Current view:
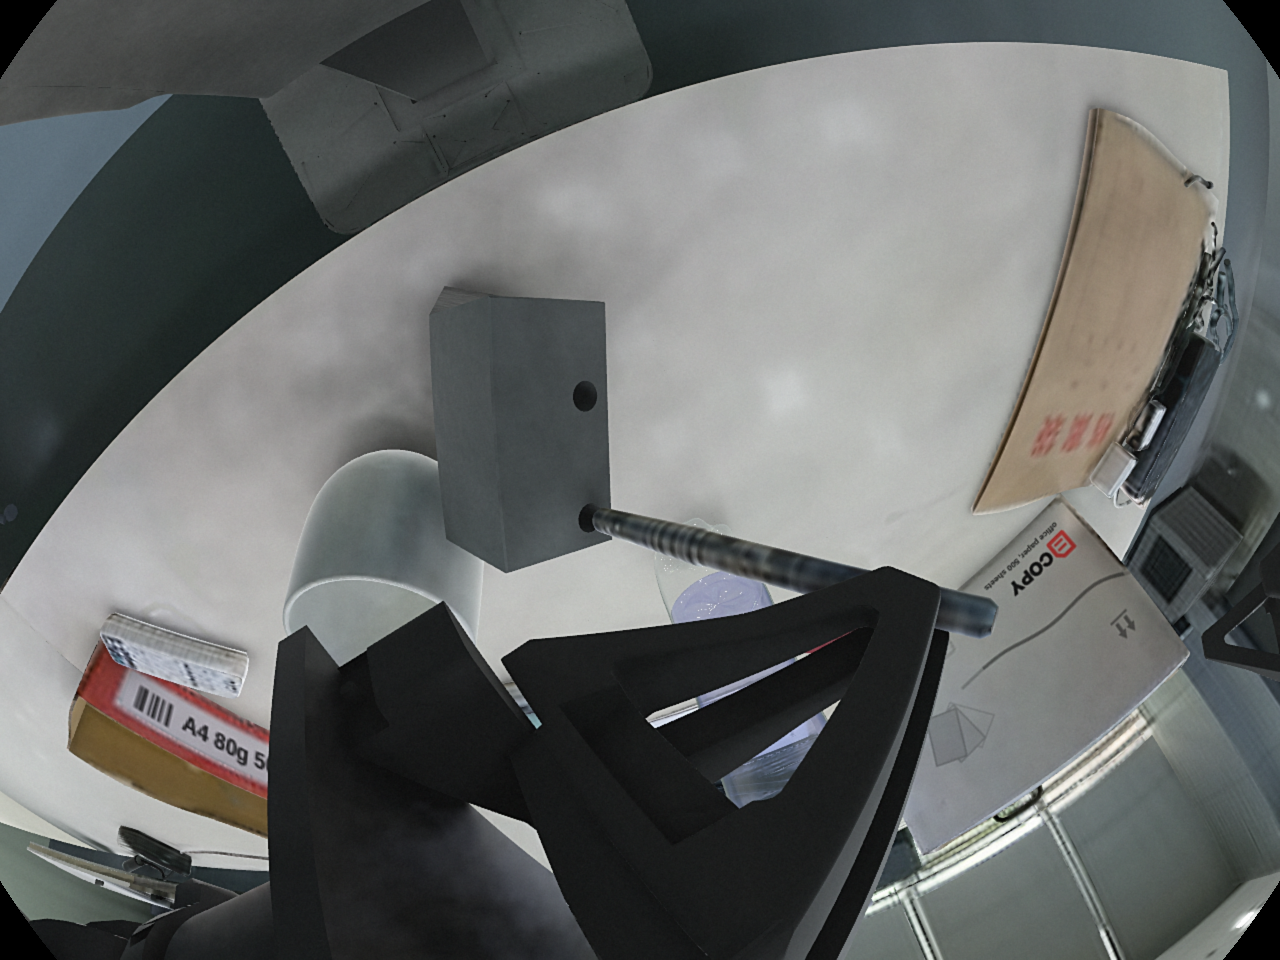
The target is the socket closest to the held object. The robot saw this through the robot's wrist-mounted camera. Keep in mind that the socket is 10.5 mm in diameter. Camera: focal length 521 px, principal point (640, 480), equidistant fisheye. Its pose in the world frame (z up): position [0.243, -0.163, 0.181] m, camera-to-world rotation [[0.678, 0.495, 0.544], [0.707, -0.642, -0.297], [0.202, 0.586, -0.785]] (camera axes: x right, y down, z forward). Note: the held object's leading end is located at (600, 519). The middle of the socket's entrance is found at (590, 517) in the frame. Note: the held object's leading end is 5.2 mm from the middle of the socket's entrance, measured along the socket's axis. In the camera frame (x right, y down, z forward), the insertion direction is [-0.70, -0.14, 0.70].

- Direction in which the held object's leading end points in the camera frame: [-0.65, -0.11, 0.75]
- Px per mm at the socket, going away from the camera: 2.1
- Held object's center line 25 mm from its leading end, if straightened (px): (652, 534)
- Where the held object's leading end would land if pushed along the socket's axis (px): (590, 516)

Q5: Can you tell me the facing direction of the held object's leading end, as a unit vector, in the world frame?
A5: [-0.09, -0.61, -0.79]

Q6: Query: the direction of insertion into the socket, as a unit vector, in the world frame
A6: [-0.17, -0.61, -0.77]

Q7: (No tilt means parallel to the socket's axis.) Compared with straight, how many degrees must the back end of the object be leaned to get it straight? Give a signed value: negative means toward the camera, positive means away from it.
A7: +5°

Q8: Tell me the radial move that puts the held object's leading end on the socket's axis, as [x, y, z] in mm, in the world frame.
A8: [0.1, -0.5, 0.4]

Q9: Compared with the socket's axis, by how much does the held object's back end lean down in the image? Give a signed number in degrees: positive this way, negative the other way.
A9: -1

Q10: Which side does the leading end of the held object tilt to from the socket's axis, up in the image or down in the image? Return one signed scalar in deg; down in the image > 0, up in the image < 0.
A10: 1
